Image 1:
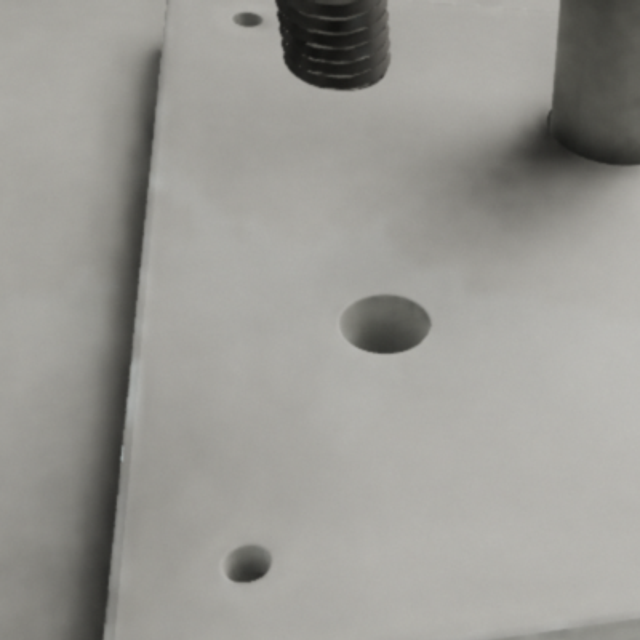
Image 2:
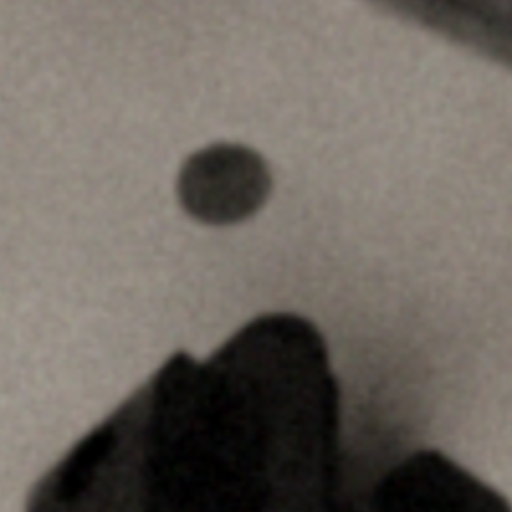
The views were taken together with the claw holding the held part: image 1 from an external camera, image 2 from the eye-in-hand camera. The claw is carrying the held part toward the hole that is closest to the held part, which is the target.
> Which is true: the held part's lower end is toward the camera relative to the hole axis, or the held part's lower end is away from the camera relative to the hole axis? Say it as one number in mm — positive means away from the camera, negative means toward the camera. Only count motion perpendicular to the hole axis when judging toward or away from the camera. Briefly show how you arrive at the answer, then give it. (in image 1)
Image 1: leading end at (338, 63), hole at (385, 322)
Image 2: leading end at (277, 352), hole at (224, 184)
Let g be the gap along the axis, d the offset away from image 1's camera, and s the offset to the right in image 1
s ≈ -2.3 mm
In image 1 it looks 21.3 mm out along the axis: 0.74 g + 0.68 d + 0.01 s = 21.3
In image 2 it looks 0.9 mm across the axis (right is positive): 0.72 d - 0.69 s = 0.9
Solving: g = 29.7 mm, d = -1.0 mm
So: -1.0
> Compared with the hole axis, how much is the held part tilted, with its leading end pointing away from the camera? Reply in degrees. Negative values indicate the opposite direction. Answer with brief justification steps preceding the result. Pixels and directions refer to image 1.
If it were straight, the held part would be seen about 60° from end-on
It's seen about 53° from end-on
Its tail end leans 60 - 53 = 7° toward the camera, so its leading end points away from the camera
So: +7
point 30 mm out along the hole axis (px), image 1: (367, 56)
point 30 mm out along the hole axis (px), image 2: (271, 376)
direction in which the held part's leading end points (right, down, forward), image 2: [0.00, -0.41, 0.91]
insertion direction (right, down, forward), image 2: [-0.11, -0.48, 0.87]
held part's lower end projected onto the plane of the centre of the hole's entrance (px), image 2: (229, 163)
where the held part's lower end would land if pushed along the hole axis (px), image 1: (362, 329)
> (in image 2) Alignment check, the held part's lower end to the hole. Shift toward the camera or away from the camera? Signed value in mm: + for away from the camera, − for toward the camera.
+2.2
